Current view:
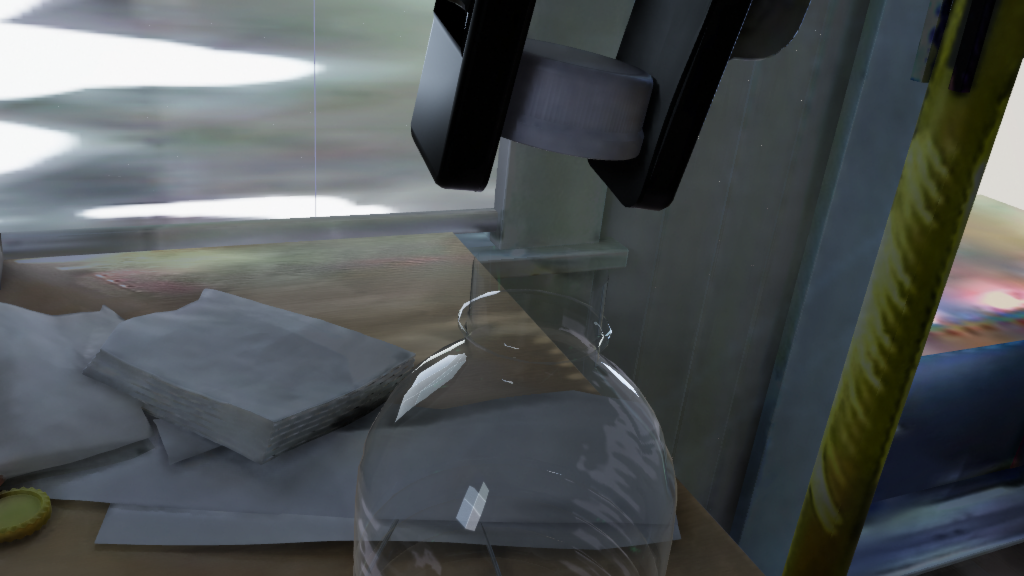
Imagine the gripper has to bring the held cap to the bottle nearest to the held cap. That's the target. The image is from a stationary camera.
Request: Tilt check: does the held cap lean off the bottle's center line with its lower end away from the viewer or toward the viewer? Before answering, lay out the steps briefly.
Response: If it were straight, the held cap would be seen about 77° from end-on
It's seen about 79° from end-on
Its top leans 79 - 77 = 2° away from the viewer, so its lower end points toward the viewer
=> Toward
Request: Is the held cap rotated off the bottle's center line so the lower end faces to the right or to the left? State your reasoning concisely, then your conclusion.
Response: Lower end at (552, 132)
10 mm back along its center line: (567, 68)
If it were straight, that would be at (559, 67)
The difference has a component of 8.0 px to the right
At about 6.52 px/mm, that's 8.0 / 6.52 = 1.2 mm
Its top leans asin(1.2 / 10) = 7° that way, so its lower end points to the left
=> Left
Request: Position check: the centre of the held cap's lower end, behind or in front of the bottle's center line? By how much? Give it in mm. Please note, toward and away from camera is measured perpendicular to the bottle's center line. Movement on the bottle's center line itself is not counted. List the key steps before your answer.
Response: Lower end at (552, 132), bottle at (535, 317)
Gap along the axis ≈ 33.9 mm
Pushed straight on, it lands at (530, 322)
Its miss has a component of 5.0 px toward the viewer
Scale that way ≈ 2.52 px/mm
Offset = 5.0 / 2.52 = 2.0 mm
=> In front, 2.0 mm
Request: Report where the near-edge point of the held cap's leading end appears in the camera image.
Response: (549, 152)
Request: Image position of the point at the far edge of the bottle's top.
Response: (539, 286)
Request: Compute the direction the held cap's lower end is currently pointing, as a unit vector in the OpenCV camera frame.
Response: [-0.21, 0.90, 0.38]
